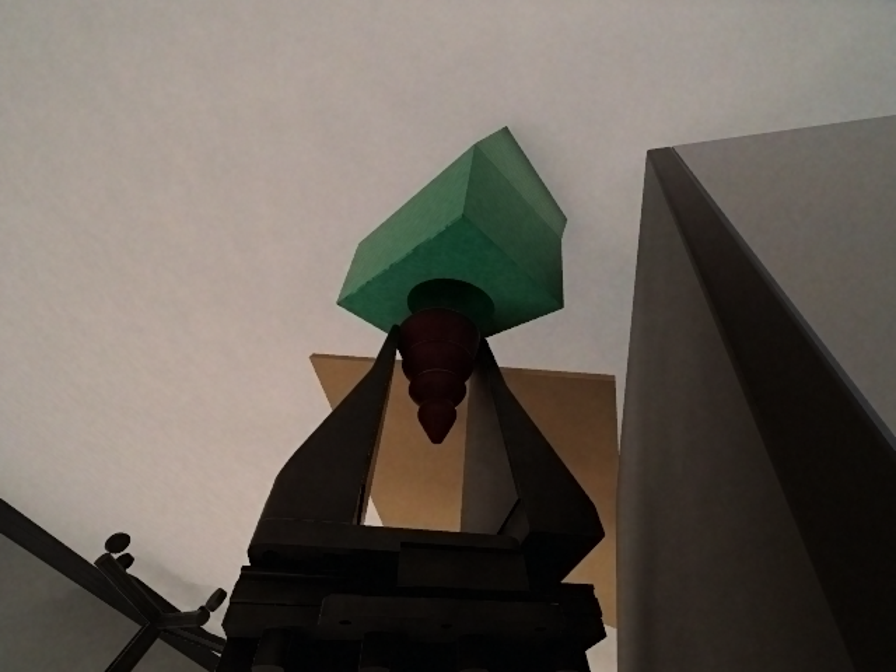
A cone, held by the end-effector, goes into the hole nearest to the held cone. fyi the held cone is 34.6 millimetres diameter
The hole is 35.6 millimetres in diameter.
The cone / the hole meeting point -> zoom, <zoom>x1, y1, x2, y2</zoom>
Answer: <zoom>280, 220, 550, 490</zoom>
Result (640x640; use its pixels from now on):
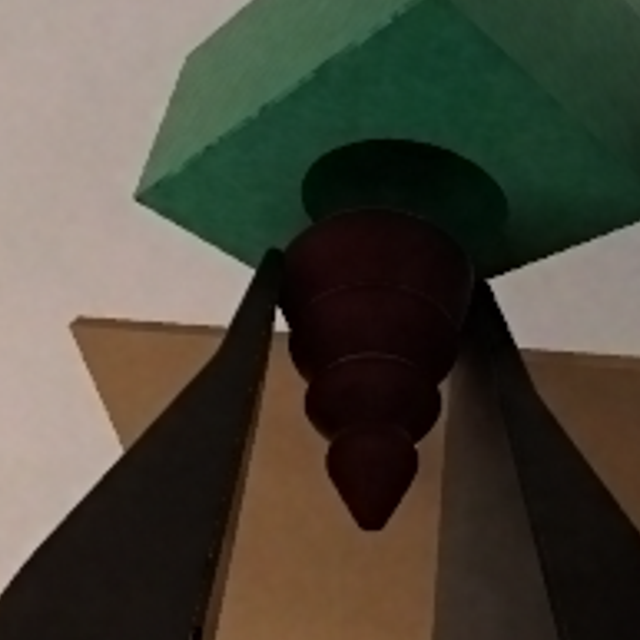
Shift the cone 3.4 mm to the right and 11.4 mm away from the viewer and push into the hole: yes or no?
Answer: No. That move goes the wrong way. Swing the cone's tail end 7° to the left and 13° away from the viewer, pivoting on its leading end. Shift the cone 3.4 mm to the right and 11.4 mm toward the viewer. Then guide it straight in.
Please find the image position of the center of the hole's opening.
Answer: (404, 209)
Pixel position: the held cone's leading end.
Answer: (374, 262)
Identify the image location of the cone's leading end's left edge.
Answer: (292, 255)
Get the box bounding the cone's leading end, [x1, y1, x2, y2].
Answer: [292, 200, 456, 316]
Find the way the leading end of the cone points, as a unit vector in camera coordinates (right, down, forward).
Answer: [-0.01, -0.72, 0.70]
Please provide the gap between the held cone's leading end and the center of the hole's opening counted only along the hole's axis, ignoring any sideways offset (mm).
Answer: 4.4
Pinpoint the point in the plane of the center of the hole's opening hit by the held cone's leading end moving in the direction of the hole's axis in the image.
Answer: (378, 242)
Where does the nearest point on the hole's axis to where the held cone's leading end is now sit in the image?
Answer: (400, 230)
